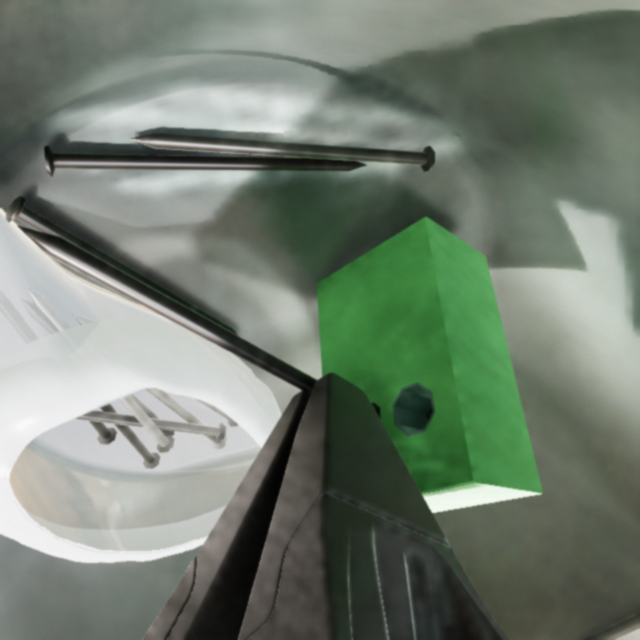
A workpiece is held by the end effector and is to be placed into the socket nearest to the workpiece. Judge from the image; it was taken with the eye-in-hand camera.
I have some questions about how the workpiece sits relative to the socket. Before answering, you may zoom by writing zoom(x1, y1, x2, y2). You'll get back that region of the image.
zoom(290, 280, 510, 500)
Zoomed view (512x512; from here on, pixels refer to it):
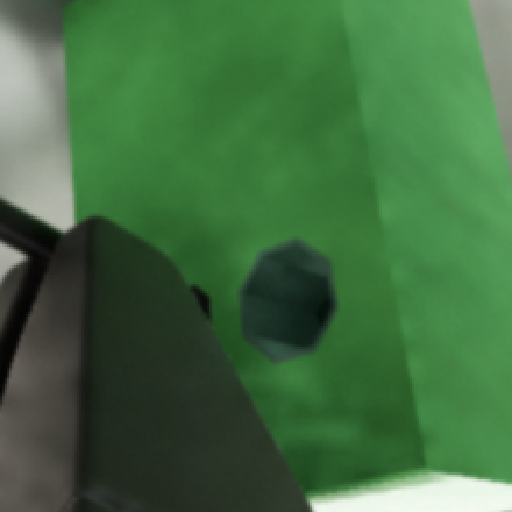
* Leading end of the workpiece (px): (189,322)
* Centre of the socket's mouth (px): (286,300)
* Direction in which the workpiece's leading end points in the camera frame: [0.72, 0.46, 0.52]
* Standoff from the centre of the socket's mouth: 13.3 mm
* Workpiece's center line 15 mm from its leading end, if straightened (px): (71,293)
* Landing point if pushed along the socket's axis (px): (279,344)
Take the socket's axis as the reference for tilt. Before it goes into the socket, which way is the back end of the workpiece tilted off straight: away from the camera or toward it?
The back end is tilted 4° away from the camera.
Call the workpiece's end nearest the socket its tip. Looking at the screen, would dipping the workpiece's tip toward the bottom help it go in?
No
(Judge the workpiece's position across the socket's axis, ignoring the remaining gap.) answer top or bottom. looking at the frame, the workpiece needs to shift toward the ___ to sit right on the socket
top
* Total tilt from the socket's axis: 12 degrees
